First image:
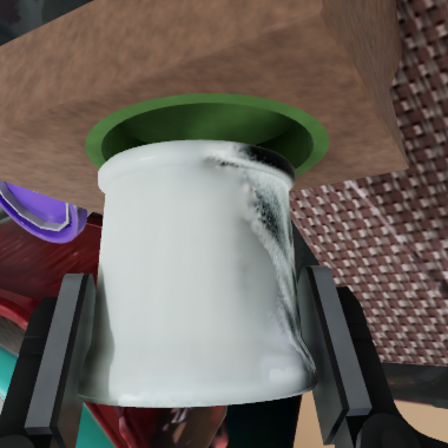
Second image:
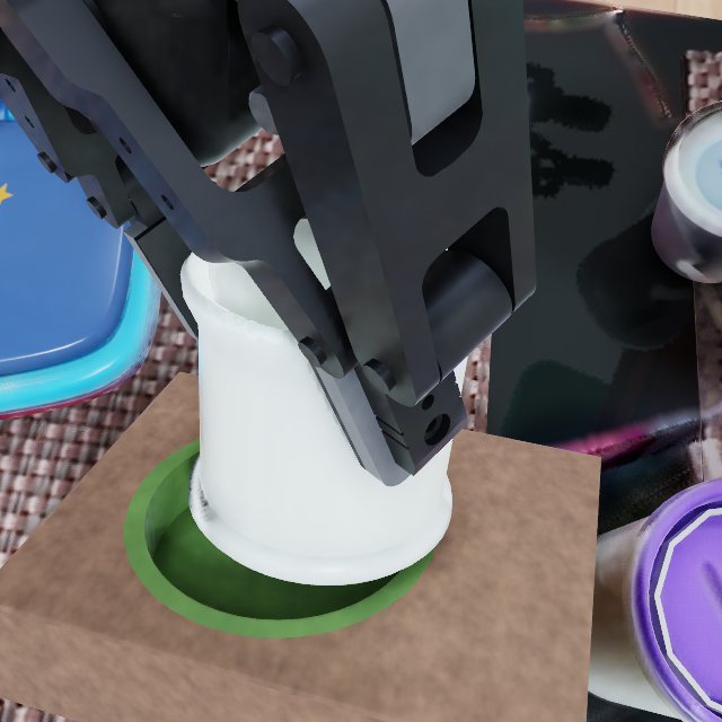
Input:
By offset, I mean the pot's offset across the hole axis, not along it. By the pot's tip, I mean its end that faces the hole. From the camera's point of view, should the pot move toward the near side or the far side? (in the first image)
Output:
Toward the near side.
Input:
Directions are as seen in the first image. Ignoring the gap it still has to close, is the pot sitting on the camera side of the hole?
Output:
No
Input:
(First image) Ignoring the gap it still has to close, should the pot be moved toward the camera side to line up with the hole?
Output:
Yes
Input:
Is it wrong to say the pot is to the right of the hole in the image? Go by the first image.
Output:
Yes
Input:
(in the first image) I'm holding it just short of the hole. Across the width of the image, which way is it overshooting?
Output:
To the left.
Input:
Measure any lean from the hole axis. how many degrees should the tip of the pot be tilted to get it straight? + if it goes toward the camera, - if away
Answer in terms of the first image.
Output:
-3.9°
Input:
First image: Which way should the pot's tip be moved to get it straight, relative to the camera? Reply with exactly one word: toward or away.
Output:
away
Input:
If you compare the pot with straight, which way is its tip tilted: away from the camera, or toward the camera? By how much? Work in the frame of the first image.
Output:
Toward the camera, 3.9 degrees
